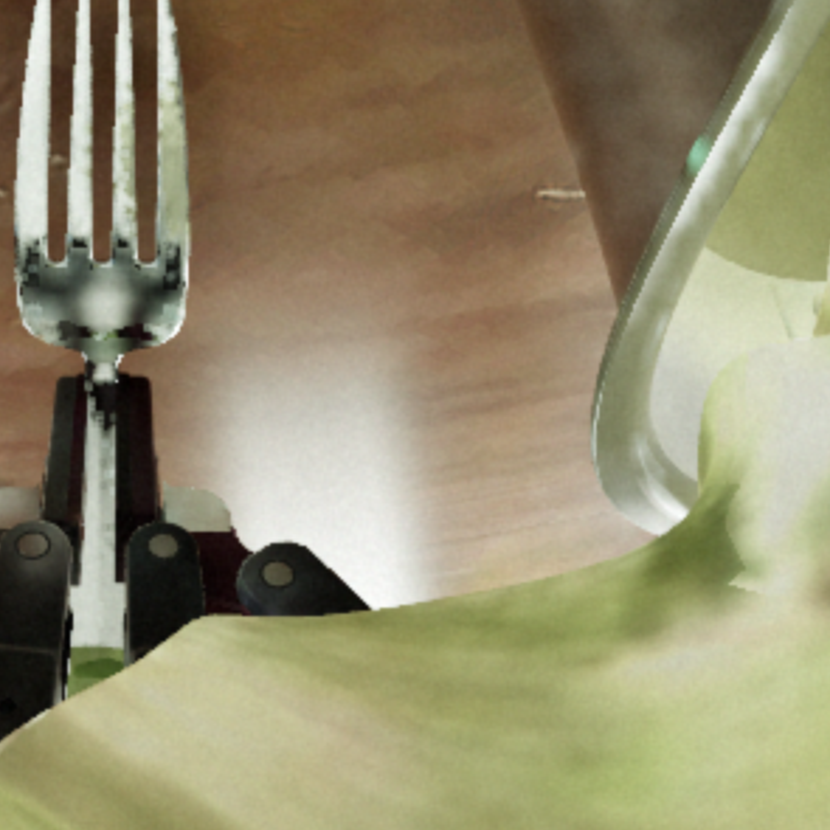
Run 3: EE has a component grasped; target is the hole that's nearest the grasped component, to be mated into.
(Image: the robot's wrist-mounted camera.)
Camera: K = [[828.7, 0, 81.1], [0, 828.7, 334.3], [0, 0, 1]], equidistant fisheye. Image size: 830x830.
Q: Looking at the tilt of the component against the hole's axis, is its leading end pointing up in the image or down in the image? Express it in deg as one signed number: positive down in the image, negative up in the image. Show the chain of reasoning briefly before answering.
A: Leading end at [97, 645]
50 mm back along its center line: [97, 556]
If it were straight, that would be at [101, 603]
The difference has a component of 48.1 px up in the image
At about 3.89 px/mm, that's 48.1 / 3.89 = 12.4 mm
Its tail end leans asin(12.4 / 50) = 14° that way, so its leading end points down in the image
So: 14
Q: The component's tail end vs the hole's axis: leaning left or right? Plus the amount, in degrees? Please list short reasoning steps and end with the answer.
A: Leading end at [97, 645]
50 mm back along its center line: [97, 556]
If it were straight, that would be at [101, 603]
The difference has a component of 2.9 px left
At about 4.11 px/mm, that's 2.9 / 4.11 = 0.7 mm
Its tail end leans asin(0.7 / 50) = 1° that way, so its leading end points right
So: 1° left
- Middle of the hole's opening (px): [107, 667]
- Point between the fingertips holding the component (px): [104, 408]
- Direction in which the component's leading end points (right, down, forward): [0.01, 0.74, 0.68]
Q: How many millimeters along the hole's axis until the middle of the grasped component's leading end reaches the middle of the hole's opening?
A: Hard to tell from nearly end-on: about 18 to 47 mm. A side view would help.
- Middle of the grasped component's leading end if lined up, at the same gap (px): [110, 651]
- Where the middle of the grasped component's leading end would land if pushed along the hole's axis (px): [95, 661]
